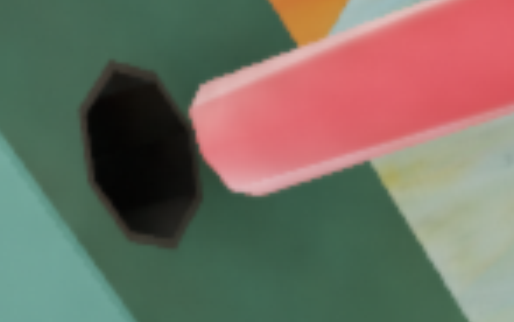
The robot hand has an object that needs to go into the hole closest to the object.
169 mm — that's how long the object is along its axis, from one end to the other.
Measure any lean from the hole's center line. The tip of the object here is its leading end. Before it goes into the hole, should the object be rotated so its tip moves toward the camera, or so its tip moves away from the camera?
It should be rotated so its tip moves toward the camera.
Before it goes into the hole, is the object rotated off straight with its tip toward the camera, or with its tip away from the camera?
It's rotated with its tip away from the camera.
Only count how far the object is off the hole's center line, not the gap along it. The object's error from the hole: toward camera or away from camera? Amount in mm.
Toward camera, 1 mm.
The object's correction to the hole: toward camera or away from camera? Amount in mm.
Away from camera, 1 mm.
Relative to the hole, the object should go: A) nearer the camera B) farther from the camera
B
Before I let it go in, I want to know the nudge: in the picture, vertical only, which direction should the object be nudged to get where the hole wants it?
Up
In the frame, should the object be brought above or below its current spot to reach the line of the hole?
Above
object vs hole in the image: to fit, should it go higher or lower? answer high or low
high
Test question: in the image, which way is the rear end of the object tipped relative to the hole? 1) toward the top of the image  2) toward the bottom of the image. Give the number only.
1
